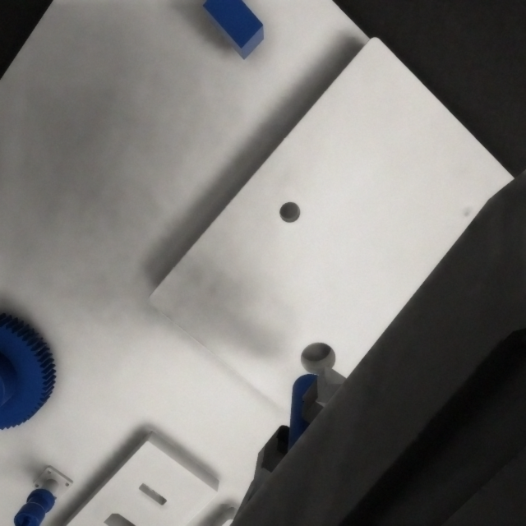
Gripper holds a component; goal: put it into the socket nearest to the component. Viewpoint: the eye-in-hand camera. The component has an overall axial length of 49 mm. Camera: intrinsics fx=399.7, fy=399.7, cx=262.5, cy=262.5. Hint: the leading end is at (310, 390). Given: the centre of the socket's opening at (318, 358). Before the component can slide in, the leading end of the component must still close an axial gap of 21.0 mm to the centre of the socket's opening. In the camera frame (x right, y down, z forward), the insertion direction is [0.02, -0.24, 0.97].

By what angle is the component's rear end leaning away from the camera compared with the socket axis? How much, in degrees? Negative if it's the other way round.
-4

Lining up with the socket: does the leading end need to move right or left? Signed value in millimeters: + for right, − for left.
6

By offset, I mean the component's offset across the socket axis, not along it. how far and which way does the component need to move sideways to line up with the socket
6 mm right

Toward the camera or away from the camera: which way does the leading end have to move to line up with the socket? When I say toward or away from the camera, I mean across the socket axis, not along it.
Toward

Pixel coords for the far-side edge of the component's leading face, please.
(313, 406)

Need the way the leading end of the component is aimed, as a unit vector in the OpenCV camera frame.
[0.11, -0.18, 0.98]

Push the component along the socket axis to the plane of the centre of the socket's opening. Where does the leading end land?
(306, 366)
